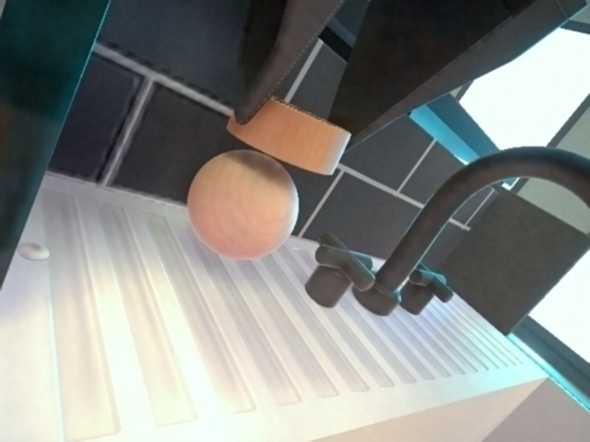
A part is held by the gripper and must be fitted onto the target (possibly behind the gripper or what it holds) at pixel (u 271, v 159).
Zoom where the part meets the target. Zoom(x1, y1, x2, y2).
zoom(210, 90, 370, 250)
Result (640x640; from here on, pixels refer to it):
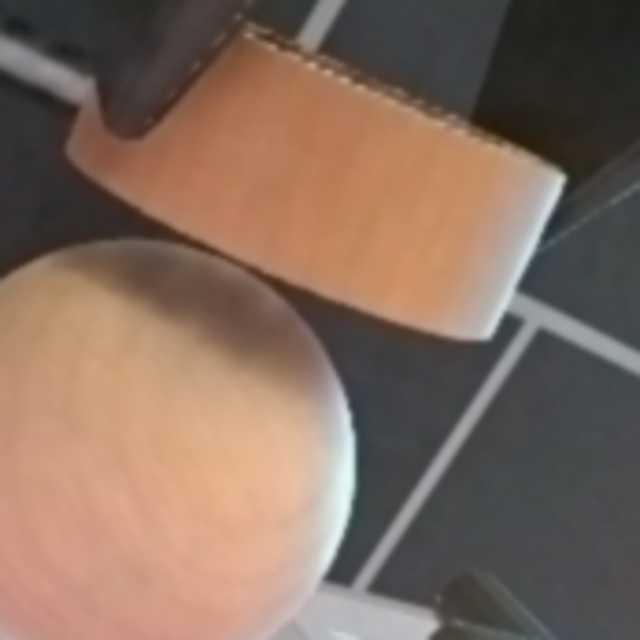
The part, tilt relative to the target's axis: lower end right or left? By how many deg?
8° right
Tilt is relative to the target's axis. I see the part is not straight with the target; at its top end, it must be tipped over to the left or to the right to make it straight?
It must be tipped to the right.
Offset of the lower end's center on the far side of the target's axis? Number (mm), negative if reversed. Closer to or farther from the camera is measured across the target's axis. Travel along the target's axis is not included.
1.3
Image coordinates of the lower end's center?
(283, 240)
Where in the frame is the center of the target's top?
(244, 276)
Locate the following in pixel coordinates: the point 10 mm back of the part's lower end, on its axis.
(328, 134)
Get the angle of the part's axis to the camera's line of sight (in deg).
82
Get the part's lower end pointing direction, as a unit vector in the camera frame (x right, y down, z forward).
[-0.40, 0.87, 0.29]
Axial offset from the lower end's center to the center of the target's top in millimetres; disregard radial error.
4.4 mm
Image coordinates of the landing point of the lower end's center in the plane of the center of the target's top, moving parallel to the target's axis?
(258, 282)
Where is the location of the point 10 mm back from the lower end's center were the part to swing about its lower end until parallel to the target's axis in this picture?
(341, 142)
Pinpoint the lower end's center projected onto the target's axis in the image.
(269, 234)
